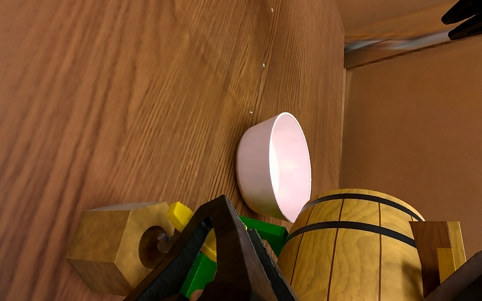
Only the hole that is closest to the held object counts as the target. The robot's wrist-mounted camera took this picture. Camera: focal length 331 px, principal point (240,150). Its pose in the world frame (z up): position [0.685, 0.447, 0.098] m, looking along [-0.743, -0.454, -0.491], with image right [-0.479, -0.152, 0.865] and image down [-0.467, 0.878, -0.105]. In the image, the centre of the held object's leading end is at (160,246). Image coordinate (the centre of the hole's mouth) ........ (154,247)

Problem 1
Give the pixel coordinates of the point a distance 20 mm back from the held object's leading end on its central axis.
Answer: (187,238)

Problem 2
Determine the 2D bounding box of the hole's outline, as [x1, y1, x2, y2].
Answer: [138, 225, 168, 269]

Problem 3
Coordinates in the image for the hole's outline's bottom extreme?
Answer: (151,269)

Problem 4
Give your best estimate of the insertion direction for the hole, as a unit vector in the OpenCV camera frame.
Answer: [-0.86, 0.10, 0.49]

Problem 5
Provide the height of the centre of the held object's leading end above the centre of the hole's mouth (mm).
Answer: 3

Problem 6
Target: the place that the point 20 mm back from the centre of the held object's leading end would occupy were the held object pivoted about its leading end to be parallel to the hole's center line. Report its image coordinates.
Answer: (188,248)

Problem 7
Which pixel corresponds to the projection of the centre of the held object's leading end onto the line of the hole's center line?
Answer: (158,247)

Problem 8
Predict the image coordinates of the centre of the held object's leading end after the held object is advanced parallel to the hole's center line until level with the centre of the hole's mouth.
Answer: (156,246)

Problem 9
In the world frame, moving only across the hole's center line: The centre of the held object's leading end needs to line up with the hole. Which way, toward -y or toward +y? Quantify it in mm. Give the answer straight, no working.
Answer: 1 mm +y

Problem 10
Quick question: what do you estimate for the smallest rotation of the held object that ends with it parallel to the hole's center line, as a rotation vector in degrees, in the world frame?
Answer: [-13, -6, 0]

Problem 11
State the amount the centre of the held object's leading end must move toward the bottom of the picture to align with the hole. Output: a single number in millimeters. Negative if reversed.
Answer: 0

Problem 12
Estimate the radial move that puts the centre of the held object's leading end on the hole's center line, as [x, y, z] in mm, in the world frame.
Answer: [1.3, 0.7, 0.0]

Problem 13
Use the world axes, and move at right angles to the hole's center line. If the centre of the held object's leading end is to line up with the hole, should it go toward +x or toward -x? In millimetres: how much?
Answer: 1 mm +x

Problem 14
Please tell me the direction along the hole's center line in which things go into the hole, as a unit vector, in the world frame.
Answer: [0.00, 0.00, -1.00]

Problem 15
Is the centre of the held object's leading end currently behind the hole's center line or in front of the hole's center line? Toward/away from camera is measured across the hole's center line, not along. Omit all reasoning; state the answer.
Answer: Behind

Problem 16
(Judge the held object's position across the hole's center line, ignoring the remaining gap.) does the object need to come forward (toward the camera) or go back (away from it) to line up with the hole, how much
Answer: forward, 1 mm

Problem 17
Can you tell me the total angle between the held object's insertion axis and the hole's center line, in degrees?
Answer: 14
